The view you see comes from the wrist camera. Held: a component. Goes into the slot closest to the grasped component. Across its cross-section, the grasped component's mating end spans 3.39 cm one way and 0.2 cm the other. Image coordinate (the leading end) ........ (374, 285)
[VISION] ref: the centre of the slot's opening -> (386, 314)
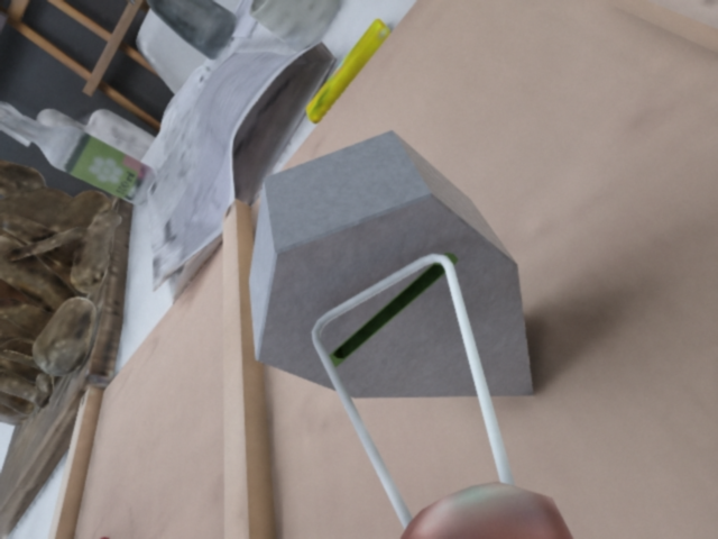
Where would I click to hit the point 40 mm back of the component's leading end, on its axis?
(435, 453)
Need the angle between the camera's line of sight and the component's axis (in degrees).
44°
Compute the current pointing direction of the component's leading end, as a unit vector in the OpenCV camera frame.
[-0.22, -0.63, 0.74]
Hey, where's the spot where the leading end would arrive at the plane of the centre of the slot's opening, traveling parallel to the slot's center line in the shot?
(371, 277)
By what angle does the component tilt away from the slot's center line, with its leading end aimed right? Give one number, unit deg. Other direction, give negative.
0
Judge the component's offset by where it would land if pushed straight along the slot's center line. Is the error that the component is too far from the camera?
No
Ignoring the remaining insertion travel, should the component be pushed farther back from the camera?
Yes.
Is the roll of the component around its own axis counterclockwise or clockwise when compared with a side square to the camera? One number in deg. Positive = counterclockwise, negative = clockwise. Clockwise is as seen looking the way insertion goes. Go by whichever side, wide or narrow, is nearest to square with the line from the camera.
13
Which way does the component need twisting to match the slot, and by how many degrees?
Counterclockwise, 17°
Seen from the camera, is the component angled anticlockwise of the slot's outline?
No
